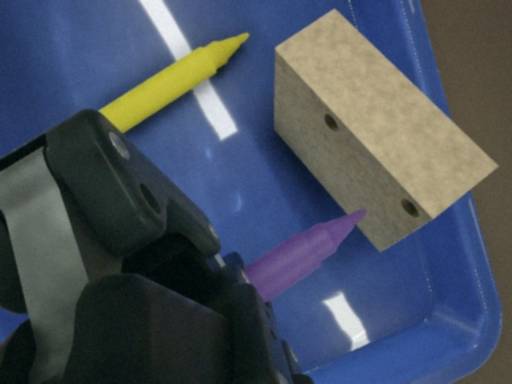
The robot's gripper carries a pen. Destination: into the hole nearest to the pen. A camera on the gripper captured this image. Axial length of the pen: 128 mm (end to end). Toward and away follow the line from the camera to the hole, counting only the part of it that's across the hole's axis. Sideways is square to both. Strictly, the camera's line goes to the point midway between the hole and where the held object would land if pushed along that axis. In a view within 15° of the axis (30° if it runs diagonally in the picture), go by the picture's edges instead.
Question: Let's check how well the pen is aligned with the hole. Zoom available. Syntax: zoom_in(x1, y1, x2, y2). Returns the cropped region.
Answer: zoom_in(300, 140, 430, 270)
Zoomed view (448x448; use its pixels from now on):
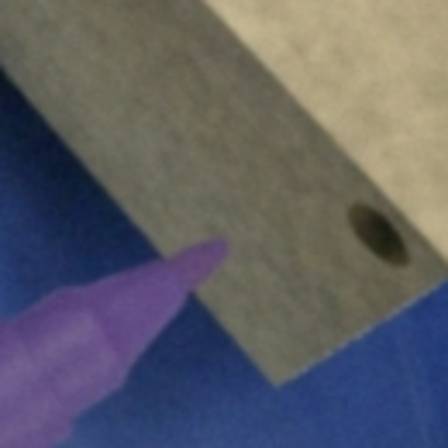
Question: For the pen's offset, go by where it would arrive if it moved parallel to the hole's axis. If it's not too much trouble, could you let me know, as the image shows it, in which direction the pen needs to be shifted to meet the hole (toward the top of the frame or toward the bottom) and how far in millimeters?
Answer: Toward the bottom of the frame, 9.4 mm
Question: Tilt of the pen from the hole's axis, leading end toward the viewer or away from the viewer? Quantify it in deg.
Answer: 0°
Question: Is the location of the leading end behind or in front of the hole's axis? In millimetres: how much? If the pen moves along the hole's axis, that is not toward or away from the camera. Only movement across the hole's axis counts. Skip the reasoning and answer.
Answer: Behind, 8.7 mm
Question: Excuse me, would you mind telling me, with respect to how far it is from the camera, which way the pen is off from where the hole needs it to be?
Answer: Too far from the camera
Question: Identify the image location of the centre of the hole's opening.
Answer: (377, 235)
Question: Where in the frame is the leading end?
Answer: (227, 242)
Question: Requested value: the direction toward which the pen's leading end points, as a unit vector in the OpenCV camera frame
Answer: [0.84, -0.53, 0.14]
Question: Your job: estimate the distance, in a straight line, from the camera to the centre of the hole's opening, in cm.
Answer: 15.8 cm
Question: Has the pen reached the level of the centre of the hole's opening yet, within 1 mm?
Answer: No
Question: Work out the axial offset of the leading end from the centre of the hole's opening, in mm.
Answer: 10.3 mm
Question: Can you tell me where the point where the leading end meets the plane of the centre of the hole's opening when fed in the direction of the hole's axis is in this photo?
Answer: (294, 190)
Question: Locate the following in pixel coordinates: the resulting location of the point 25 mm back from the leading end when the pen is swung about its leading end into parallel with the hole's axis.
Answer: (59, 372)
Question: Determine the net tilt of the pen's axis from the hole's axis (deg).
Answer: 4°
